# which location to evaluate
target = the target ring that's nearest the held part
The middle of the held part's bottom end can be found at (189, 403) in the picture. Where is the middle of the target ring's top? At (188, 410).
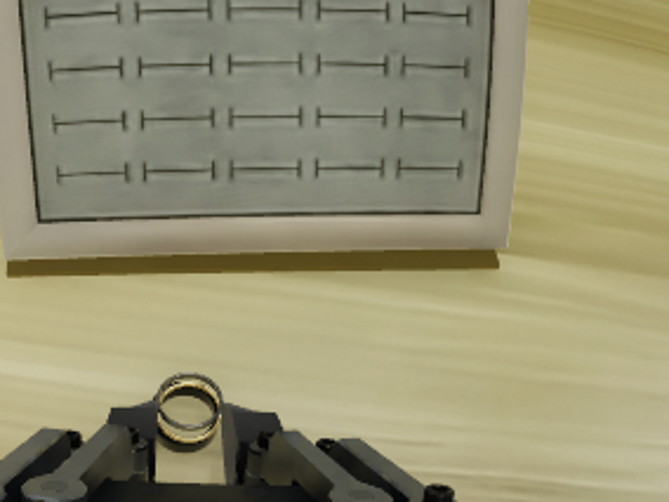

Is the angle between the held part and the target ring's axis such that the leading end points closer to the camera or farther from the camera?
Closer

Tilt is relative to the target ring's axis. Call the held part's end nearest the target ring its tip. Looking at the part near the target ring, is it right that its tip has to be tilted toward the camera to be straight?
No

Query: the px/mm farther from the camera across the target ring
2.8

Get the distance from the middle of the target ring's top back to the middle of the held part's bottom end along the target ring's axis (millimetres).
5.0 mm

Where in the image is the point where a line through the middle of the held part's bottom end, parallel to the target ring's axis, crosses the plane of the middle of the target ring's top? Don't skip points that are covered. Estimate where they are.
(188, 410)
